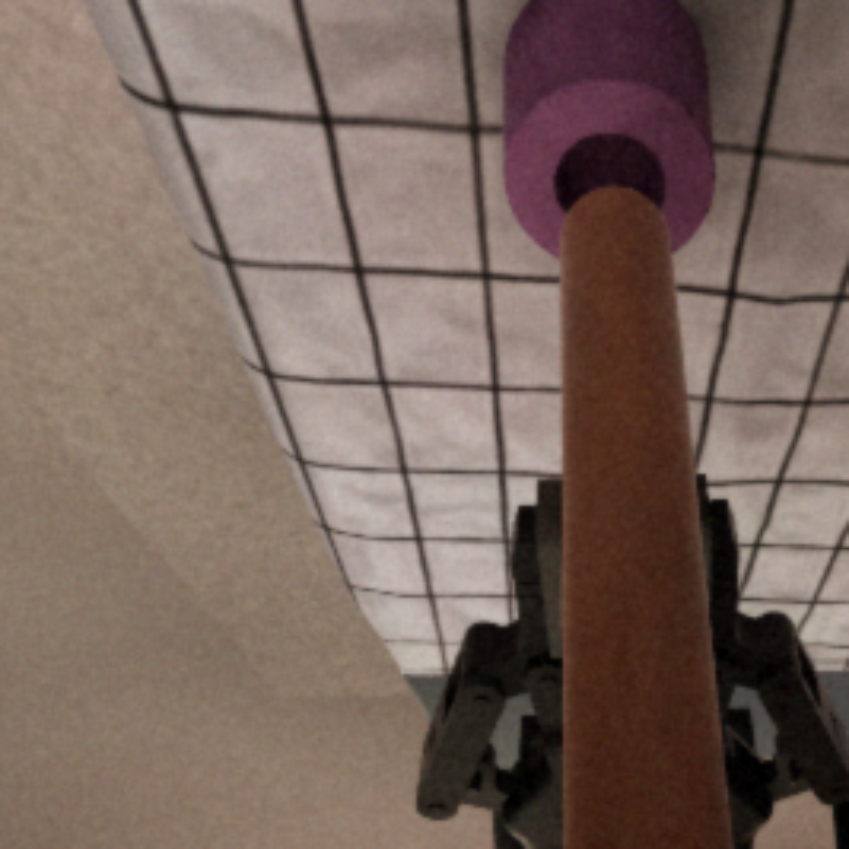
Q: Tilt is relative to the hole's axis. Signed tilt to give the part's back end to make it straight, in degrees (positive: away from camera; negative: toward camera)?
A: +15°

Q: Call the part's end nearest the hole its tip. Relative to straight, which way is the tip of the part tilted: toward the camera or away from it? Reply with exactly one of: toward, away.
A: away

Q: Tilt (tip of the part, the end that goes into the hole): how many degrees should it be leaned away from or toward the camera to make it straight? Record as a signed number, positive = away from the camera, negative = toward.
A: -15°

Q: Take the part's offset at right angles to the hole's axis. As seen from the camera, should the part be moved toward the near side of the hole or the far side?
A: far

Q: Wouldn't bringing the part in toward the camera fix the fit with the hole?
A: No
